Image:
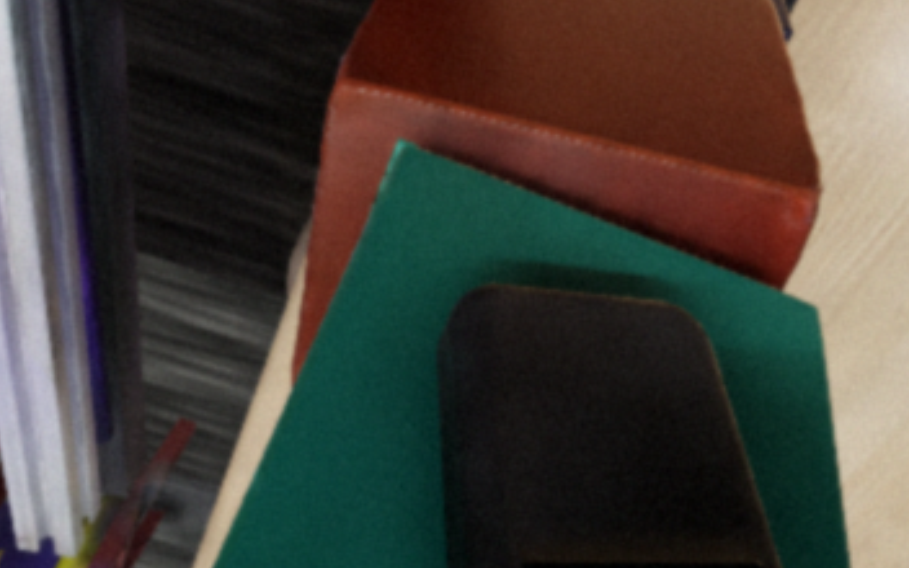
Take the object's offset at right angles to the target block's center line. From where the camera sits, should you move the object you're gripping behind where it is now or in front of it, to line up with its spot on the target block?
In front

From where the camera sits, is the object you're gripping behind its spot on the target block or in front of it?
Behind

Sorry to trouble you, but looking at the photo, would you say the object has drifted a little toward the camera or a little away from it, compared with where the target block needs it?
away

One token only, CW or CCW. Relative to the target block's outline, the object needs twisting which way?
CCW

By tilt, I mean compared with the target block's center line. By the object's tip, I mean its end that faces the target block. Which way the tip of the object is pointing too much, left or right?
It points too much to the right.

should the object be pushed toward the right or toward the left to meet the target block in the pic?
toward the left

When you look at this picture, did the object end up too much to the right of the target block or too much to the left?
right

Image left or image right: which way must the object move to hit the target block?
Image left

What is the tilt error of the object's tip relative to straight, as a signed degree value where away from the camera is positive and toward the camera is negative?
-4°

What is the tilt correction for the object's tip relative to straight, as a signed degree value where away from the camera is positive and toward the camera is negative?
+4°

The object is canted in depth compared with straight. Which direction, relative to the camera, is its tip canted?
Toward the camera
